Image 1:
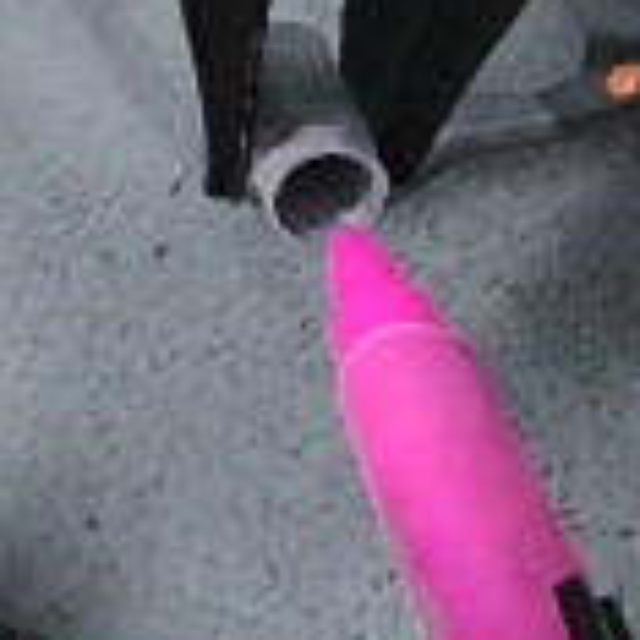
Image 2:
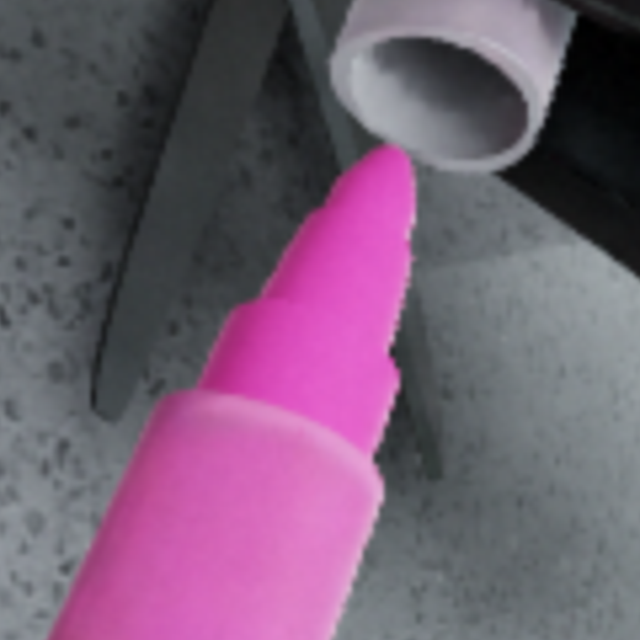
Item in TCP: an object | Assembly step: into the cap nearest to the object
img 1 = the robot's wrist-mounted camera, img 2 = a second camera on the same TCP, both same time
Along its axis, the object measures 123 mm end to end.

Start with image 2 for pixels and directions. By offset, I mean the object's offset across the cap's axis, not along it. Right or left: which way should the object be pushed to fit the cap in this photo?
It should be pushed to the right.

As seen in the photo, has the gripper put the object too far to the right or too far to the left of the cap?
It has put it too far to the left.

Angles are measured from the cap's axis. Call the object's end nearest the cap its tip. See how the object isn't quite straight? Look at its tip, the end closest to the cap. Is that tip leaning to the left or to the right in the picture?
Right

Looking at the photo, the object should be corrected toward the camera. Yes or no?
Yes

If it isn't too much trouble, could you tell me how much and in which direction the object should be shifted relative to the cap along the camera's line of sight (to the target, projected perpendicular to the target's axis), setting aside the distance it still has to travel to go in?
1.7 mm toward the camera

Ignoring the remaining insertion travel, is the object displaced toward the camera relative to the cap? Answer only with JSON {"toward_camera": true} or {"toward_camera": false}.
{"toward_camera": false}
